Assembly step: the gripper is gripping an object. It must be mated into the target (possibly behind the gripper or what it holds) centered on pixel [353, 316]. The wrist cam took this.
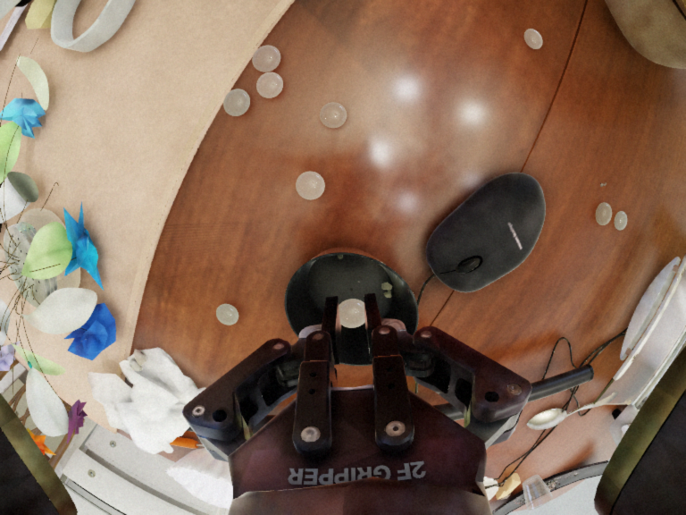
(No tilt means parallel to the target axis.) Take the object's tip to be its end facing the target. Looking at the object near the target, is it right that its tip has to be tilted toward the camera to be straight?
No

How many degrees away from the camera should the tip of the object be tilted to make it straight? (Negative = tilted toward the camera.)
5.8°

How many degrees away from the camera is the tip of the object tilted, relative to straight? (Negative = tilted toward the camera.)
-5.8°

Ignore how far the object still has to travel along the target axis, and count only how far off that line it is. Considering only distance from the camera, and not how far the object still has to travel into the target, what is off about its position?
It is too close to the camera

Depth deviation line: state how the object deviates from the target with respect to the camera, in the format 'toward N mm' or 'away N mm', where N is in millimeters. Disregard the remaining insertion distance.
toward 10.0 mm

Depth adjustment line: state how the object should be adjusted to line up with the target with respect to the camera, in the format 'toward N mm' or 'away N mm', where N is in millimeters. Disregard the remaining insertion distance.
away 10.0 mm
